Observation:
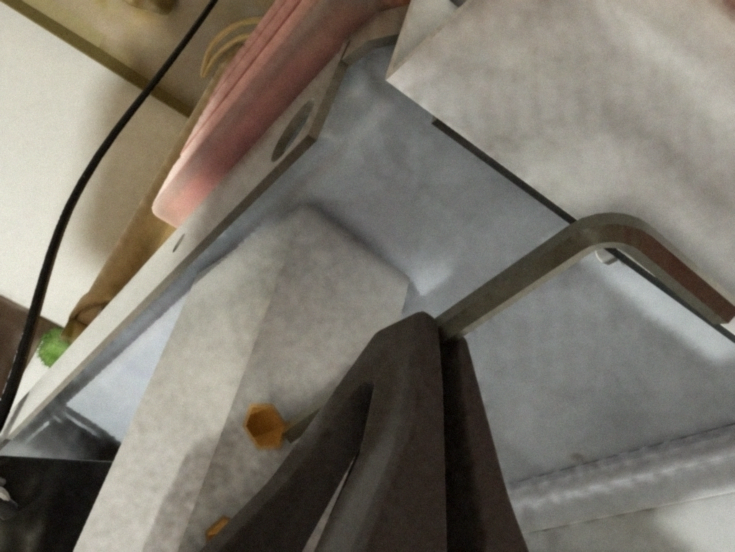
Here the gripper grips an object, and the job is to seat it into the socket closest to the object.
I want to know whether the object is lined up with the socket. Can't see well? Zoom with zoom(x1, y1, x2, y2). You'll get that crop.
zoom(220, 380, 350, 510)
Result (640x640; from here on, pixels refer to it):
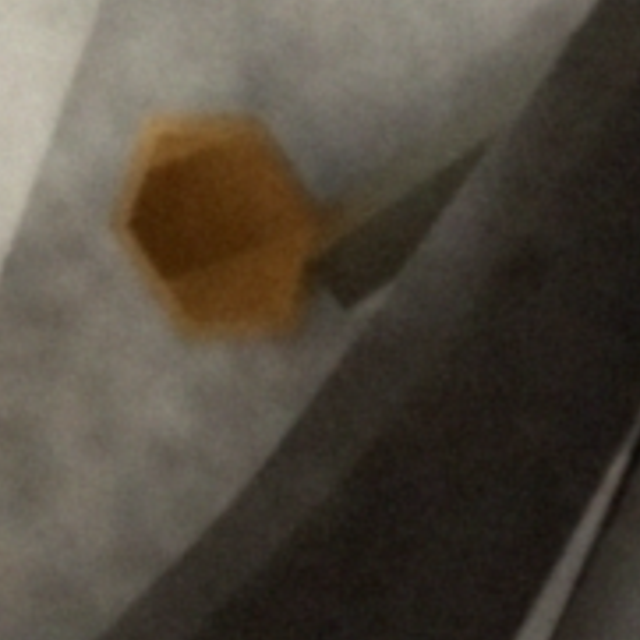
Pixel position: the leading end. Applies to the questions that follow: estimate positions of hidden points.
(355, 259)
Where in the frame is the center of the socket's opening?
(222, 225)
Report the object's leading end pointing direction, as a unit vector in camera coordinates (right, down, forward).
[-0.64, 0.50, 0.58]
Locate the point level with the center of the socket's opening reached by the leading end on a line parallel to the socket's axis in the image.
(347, 262)
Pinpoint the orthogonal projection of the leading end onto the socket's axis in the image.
(231, 222)
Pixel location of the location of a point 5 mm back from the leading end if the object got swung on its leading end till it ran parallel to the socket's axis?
(425, 234)
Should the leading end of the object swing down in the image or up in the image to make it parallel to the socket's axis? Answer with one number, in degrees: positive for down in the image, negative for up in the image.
-9
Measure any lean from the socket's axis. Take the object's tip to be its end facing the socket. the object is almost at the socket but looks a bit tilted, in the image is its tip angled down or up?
its tip is angled down.
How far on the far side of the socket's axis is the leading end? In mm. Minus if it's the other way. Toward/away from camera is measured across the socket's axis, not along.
5.4
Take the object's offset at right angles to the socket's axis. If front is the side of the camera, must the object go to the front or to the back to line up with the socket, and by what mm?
To the front, 5.4 mm.
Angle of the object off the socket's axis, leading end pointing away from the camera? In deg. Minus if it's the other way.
-6
